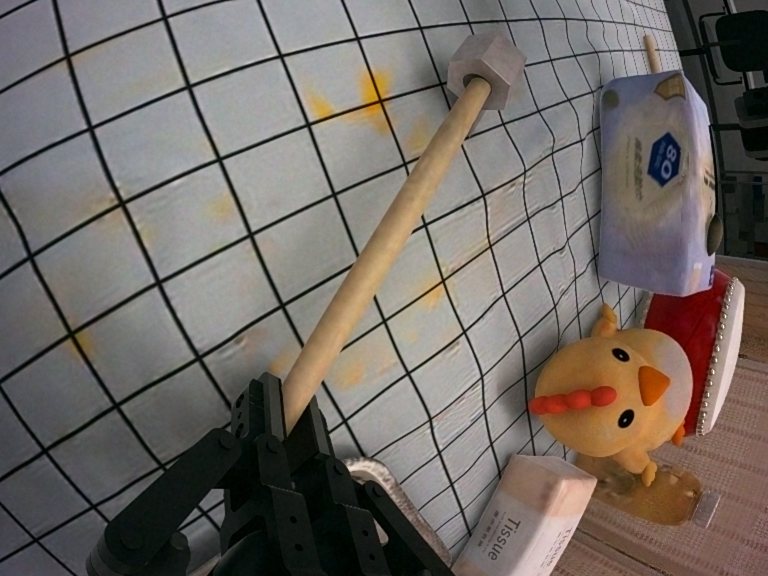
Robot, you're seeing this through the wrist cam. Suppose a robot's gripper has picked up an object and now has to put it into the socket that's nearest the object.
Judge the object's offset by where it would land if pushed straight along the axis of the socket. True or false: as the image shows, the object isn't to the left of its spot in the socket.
True
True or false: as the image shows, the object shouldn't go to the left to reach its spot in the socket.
False
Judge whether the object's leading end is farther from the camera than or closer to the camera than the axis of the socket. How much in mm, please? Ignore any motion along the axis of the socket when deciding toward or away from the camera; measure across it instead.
3.0 mm closer
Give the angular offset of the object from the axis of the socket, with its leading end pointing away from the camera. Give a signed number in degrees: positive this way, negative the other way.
-2
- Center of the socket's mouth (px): (476, 86)
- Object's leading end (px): (481, 84)
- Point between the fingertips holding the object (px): (279, 406)
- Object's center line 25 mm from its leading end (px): (462, 114)
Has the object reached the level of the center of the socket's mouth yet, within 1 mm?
Yes
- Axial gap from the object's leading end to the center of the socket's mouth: 0.1 mm
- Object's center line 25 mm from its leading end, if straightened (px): (462, 113)
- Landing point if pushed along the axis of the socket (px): (481, 84)
